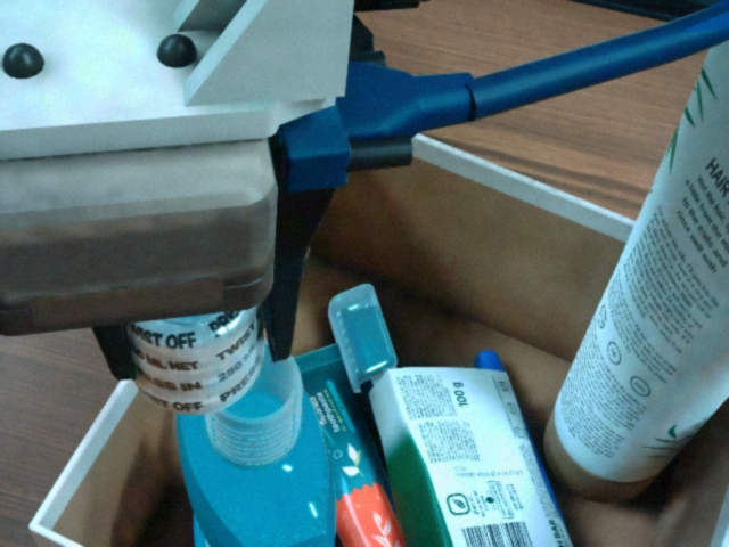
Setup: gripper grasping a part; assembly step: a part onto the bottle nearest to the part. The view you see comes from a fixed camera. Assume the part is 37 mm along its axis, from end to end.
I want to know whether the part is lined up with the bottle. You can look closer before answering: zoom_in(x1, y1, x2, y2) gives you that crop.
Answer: zoom_in(40, 130, 390, 480)
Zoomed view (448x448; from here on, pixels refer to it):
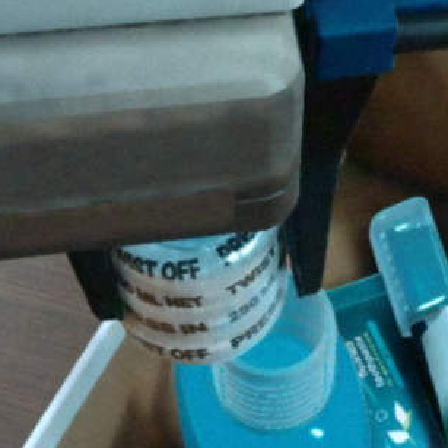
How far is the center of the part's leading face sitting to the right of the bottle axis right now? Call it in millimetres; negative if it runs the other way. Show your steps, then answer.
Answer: Lower end at [201, 294], bottle at [272, 319]
Gap along the axis ≈ 2.8 mm
Pushed straight on, it lands at [202, 301]
Its miss has a component of 69.1 px to the left
Scale that way ≈ 5.27 px/mm
Offset = 69.1 / 5.27 = 13.1 mm
So: -13.1
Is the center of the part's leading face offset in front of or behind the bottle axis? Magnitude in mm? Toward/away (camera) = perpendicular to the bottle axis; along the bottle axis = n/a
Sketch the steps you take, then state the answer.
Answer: Lower end at [201, 294], bottle at [272, 319]
Gap along the axis ≈ 2.8 mm
Pushed straight on, it lands at [202, 301]
Its miss has a component of 23.2 px away from the viewer
Scale that way ≈ 4.65 px/mm
Offset = 23.2 / 4.65 = 5.0 mm
So: behind, 5.0 mm
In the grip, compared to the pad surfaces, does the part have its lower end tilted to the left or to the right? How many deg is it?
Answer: right, 1°
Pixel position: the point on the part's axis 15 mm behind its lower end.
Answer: [197, 255]
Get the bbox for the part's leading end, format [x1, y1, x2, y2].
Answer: [118, 224, 283, 368]
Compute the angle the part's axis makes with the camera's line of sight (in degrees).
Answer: 28°
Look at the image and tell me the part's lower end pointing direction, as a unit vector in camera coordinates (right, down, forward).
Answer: [-0.08, 0.53, 0.84]
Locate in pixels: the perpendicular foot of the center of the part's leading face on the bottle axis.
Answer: [272, 313]
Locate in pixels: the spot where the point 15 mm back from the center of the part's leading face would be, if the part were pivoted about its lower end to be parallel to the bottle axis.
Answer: [197, 255]
